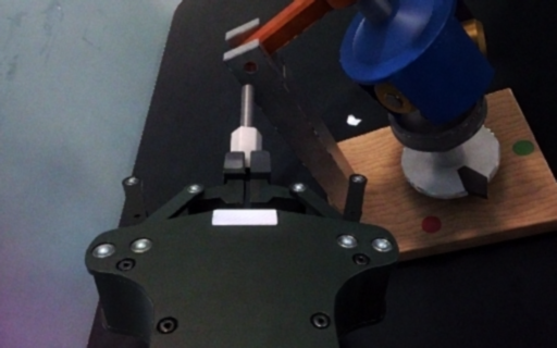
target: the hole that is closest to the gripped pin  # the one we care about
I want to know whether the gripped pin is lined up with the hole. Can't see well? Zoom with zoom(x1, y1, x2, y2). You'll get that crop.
zoom(210, 30, 320, 140)
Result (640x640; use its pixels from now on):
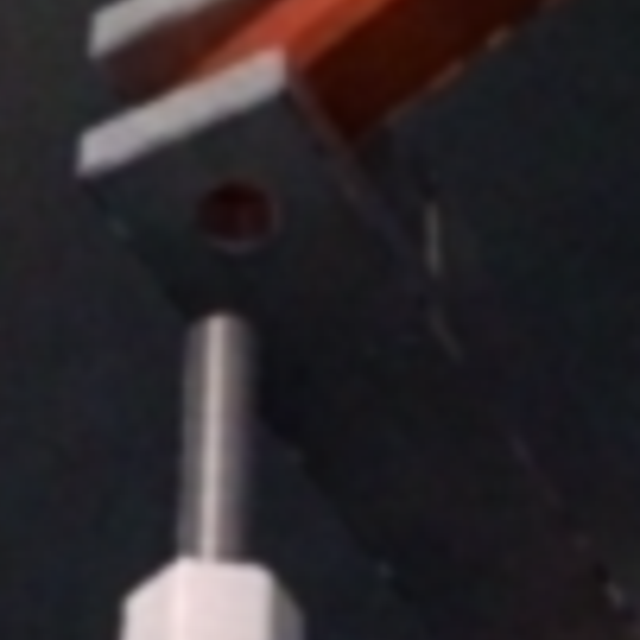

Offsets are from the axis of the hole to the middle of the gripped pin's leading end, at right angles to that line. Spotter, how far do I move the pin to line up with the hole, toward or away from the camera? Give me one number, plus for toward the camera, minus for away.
+5 mm

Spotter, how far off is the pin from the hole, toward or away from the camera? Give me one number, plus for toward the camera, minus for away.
-5 mm

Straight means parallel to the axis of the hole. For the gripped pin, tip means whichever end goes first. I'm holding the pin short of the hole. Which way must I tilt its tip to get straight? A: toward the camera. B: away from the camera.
B

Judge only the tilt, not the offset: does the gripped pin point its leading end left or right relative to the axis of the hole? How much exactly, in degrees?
0 deg

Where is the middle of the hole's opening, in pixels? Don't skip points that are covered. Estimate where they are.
(237, 216)

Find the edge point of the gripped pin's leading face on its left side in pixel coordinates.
(188, 329)

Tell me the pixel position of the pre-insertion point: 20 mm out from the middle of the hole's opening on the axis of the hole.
(230, 381)

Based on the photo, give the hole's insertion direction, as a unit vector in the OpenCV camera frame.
[-0.01, -0.82, 0.57]

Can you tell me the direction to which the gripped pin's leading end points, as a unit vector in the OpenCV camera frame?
[-0.01, -0.88, 0.48]

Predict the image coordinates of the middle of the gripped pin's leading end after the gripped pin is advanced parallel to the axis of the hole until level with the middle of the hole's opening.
(226, 262)
